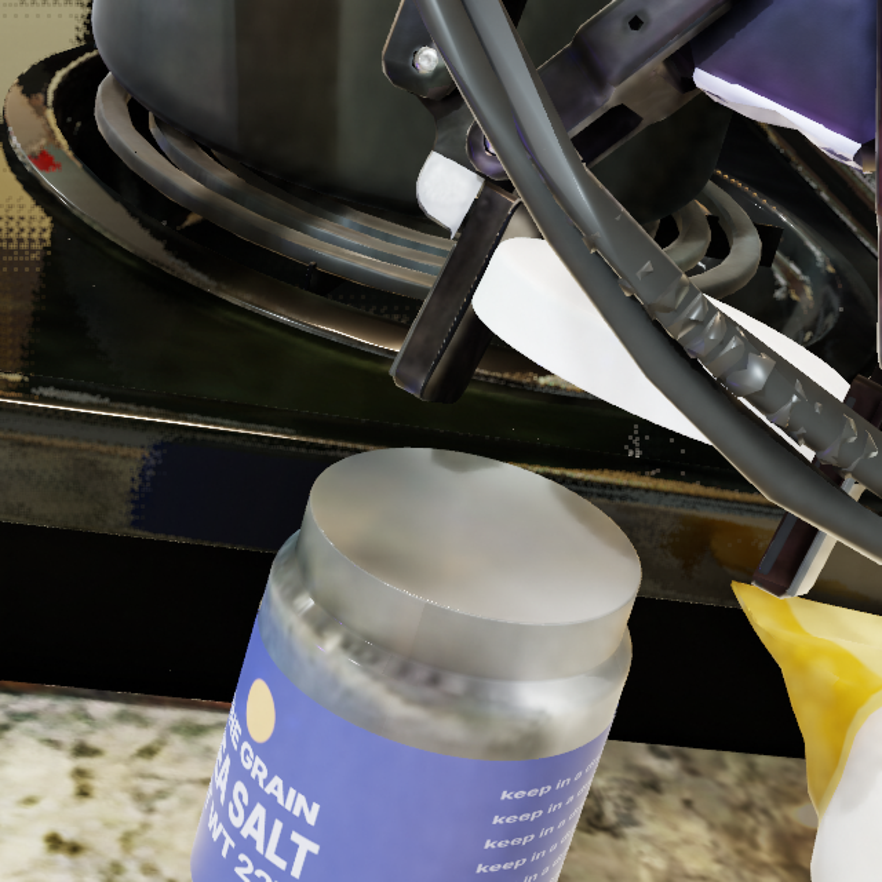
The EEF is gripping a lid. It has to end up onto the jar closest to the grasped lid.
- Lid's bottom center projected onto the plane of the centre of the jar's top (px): (600, 536)
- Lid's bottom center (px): (651, 377)
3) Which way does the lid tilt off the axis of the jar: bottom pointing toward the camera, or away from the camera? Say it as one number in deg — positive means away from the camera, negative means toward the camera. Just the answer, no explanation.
-10
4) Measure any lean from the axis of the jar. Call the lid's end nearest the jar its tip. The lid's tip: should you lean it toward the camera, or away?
away
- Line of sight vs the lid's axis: 79°
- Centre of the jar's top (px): (476, 528)
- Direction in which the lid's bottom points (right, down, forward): [-0.38, 0.89, 0.26]
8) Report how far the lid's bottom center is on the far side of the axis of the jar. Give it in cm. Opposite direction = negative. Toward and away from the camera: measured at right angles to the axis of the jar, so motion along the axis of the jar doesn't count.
+1.11
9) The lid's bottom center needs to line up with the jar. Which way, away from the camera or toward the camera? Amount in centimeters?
Toward, 1.11 cm
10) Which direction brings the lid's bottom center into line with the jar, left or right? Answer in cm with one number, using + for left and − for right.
+2.05
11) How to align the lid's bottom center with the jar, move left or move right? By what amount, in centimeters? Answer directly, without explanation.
Left, 2.05 cm
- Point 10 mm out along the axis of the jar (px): (491, 477)
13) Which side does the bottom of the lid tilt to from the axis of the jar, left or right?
Left
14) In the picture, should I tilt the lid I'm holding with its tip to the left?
No
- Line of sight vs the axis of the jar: 64°
